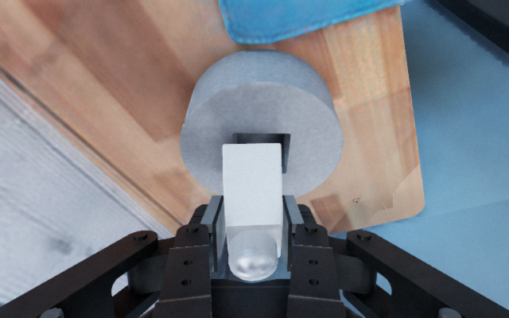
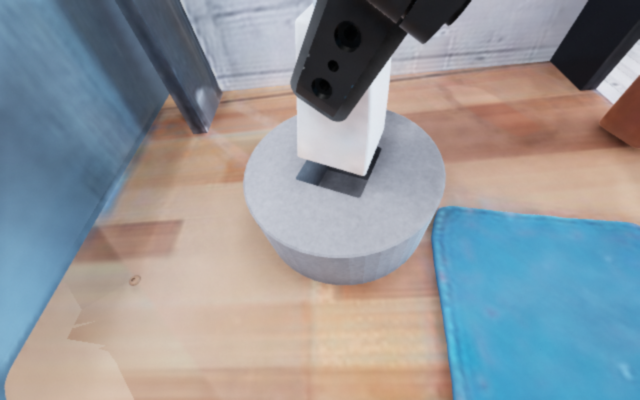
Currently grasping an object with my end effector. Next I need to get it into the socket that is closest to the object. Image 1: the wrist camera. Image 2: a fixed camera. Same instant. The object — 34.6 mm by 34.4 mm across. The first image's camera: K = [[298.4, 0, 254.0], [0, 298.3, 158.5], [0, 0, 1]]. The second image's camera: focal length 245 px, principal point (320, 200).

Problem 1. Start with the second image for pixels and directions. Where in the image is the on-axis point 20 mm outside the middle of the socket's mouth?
(337, 133)
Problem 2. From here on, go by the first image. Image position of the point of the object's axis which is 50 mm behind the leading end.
(252, 230)
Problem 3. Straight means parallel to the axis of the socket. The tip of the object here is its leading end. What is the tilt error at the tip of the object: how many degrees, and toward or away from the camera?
5° away from the camera
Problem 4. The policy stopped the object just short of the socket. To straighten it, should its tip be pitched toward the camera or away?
Its tip should be pitched toward the camera.
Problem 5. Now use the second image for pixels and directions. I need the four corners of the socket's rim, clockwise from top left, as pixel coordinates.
(322, 134), (382, 147), (360, 198), (294, 179)
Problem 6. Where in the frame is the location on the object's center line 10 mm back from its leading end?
(342, 127)
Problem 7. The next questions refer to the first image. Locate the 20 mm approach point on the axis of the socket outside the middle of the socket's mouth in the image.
(261, 177)
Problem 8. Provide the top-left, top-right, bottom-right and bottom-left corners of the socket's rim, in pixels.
(232, 132), (290, 133), (286, 173), (234, 173)
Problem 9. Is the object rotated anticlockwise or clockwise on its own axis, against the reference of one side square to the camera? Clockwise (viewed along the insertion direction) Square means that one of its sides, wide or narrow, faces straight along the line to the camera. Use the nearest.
anticlockwise
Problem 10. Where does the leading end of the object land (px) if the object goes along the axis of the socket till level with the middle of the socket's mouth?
(252, 154)
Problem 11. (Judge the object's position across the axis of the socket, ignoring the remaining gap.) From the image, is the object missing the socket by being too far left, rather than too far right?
Yes
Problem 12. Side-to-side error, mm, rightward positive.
-5.4 mm
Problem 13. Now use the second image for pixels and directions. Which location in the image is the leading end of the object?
(342, 142)
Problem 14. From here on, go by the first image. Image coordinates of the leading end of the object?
(252, 165)
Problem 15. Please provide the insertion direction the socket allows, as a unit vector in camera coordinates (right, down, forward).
[0.01, -0.69, 0.72]
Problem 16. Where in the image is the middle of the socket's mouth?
(261, 154)
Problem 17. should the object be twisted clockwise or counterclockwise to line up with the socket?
clockwise
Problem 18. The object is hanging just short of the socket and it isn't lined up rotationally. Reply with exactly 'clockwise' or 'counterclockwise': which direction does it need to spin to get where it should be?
clockwise
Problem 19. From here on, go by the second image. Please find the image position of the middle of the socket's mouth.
(339, 163)
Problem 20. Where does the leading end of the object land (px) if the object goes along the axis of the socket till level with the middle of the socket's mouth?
(342, 156)
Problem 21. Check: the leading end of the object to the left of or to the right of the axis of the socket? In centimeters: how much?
right, 0.20 cm
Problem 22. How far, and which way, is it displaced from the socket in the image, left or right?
2.0 mm right
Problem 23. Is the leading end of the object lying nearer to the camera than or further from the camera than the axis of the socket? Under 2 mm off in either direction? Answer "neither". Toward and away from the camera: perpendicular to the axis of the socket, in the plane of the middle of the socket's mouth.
further
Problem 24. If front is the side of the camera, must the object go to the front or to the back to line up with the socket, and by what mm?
To the front, 5.0 mm.
